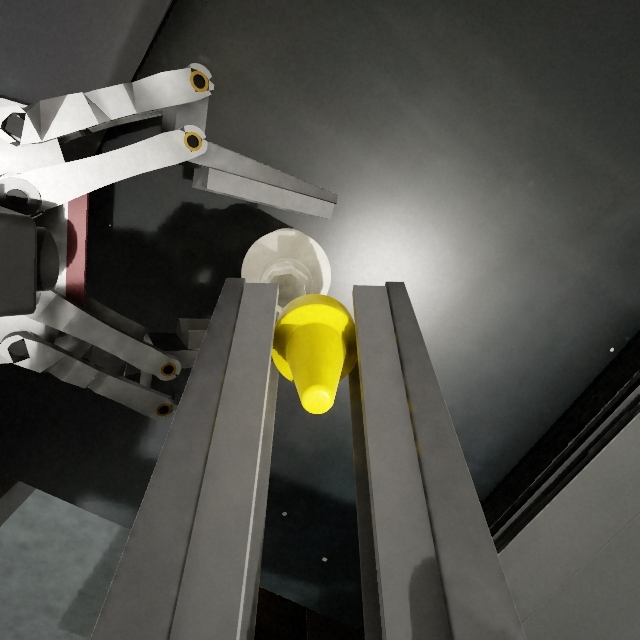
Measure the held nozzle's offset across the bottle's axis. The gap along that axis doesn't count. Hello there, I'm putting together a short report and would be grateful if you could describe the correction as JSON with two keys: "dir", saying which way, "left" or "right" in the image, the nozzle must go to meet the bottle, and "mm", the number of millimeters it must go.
{"dir": "left", "mm": 7.2}
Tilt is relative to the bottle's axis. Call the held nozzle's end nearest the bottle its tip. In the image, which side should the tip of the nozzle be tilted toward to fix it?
Left
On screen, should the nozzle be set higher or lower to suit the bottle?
higher
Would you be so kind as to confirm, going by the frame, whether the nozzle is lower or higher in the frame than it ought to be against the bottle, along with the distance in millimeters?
Lower, 6.0 mm
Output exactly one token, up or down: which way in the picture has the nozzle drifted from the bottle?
down
